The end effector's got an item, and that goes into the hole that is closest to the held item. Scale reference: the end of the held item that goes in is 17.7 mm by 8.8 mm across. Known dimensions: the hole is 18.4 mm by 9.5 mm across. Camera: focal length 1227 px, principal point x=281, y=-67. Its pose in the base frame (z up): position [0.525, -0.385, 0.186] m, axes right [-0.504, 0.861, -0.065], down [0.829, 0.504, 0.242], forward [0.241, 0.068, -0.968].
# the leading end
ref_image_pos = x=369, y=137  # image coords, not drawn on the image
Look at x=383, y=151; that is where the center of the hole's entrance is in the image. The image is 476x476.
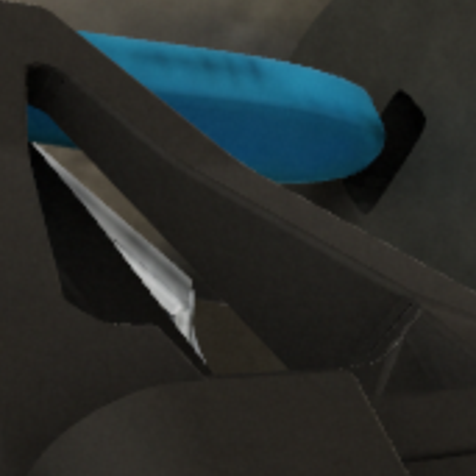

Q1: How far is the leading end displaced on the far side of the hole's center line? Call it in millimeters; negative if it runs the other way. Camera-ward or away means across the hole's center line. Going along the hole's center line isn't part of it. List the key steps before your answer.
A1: Leading end at x=369, y=137, hole at x=383, y=151
Gap along the axis ≈ 1.8 mm
Pushed straight in, it lands at x=378, y=140
Its miss has a component of 7.4 px further from the camera
Scale that way ≈ 4.42 px/mm
Offset = 7.4 / 4.42 = 1.7 mm
So: 1.7
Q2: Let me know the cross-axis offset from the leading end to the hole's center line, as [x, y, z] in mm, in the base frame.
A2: [0.5, 1.1, 1.8]
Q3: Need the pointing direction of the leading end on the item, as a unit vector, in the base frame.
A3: [-0.08, 0.81, -0.58]
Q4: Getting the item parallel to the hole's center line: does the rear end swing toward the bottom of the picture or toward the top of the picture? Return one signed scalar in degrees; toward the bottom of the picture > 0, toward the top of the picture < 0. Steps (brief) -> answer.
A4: Leading end at x=369, y=137
30 mm back along its center line: x=207, y=113
If it were straight, that would be at x=209, y=90
The difference has a component of 22.7 px toward the bottom of the picture
At about 7.42 px/mm, that's 22.7 / 7.42 = 3.1 mm
Its rear end leans asin(3.1 / 30) = 6° that way, so its leading end points toward the top of the picture
So: -6
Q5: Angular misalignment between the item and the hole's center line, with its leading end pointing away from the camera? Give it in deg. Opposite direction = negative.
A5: 2
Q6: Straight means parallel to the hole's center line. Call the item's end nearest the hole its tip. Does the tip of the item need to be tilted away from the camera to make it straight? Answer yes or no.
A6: no
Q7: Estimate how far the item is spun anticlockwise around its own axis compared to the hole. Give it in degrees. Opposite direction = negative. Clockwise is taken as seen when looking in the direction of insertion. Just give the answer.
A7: -16
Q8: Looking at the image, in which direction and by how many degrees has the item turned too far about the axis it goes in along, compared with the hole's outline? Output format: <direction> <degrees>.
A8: clockwise 16
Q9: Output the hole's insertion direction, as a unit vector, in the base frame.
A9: [0.00, 0.86, -0.51]
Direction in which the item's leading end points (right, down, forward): [0.78, 0.21, 0.60]
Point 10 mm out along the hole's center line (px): x=333, y=137
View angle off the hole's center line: 49°
